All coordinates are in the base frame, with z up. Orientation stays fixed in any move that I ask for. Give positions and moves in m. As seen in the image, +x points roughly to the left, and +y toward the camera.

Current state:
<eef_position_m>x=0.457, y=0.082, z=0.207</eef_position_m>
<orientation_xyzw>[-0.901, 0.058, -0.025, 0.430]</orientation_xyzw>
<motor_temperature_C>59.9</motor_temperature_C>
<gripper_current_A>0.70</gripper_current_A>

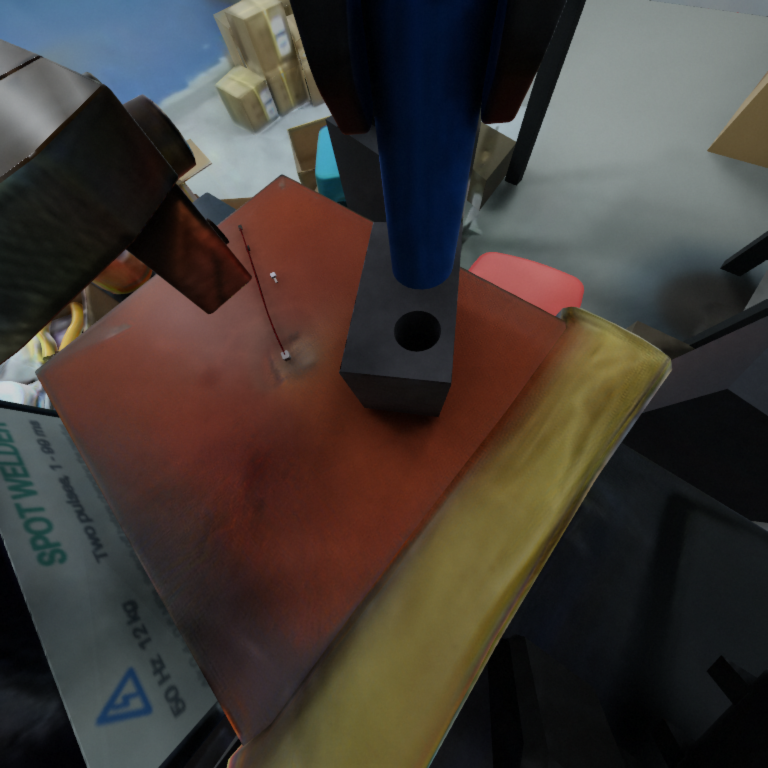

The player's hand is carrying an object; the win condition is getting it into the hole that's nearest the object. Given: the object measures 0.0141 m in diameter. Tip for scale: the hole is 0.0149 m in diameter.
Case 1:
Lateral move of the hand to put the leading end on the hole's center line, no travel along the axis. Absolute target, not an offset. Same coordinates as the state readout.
x=0.458, y=0.085, z=0.207
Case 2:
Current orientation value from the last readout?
[-0.901, 0.058, -0.025, 0.430]
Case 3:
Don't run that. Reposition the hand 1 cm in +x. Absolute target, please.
x=0.467, y=0.082, z=0.207
